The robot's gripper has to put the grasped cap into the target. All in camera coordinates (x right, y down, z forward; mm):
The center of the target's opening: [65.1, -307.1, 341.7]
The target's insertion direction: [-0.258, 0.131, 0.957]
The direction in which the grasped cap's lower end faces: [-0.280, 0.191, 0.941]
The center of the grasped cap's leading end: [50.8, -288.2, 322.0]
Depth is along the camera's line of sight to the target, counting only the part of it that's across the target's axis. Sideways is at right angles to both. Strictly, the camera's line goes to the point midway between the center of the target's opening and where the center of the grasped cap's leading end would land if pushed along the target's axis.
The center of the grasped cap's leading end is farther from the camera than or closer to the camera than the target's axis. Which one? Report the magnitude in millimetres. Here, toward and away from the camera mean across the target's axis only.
closer, 27 mm
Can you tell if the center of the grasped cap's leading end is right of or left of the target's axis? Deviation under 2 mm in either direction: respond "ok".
left
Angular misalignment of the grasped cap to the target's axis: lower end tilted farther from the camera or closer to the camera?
closer
